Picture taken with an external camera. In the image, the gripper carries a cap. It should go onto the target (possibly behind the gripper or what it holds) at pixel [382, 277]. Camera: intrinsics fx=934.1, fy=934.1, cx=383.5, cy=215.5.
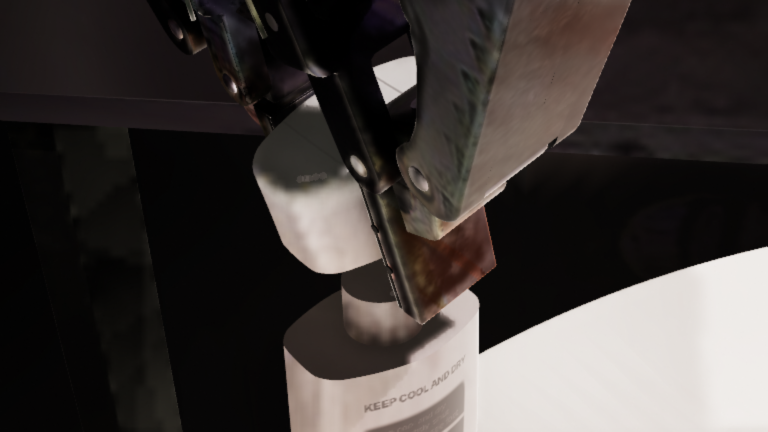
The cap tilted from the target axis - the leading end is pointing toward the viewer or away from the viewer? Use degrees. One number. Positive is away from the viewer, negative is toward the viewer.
11
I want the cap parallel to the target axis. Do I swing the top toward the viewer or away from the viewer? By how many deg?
Away, 11 degrees
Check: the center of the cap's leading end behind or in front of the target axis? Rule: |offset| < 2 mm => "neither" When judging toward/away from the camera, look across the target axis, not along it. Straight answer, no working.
neither
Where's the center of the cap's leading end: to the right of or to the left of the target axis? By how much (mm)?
Right, 1.1 mm
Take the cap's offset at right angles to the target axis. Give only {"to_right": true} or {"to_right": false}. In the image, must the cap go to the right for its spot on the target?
{"to_right": false}
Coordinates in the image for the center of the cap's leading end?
(384, 198)
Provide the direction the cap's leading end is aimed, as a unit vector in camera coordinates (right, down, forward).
[0.22, 0.72, 0.66]
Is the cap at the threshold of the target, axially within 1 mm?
No
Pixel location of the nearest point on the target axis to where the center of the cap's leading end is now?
(379, 202)
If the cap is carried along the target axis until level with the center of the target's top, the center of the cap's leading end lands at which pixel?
(386, 273)
